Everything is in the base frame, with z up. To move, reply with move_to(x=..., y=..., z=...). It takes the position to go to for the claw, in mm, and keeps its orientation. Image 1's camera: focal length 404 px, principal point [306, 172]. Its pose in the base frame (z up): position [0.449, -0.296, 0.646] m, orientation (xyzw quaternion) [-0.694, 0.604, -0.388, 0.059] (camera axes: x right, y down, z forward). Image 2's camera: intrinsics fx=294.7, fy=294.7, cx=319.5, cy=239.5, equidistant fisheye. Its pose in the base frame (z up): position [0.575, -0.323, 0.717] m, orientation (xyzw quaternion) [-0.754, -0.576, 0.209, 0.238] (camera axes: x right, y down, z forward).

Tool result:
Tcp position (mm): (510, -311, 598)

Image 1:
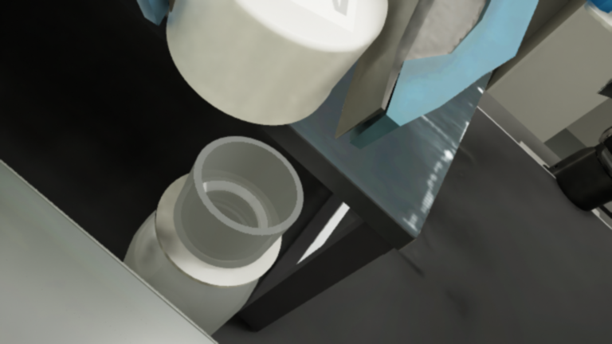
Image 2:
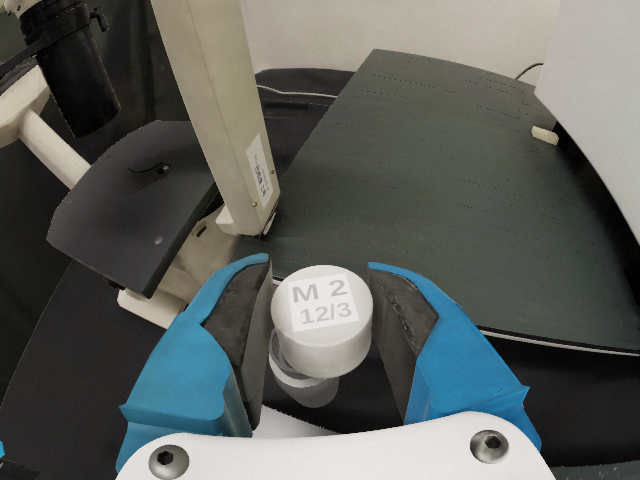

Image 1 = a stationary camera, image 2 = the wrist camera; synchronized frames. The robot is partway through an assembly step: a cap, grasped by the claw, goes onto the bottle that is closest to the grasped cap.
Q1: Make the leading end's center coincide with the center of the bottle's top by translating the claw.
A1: move_to(x=498, y=-325, z=562)
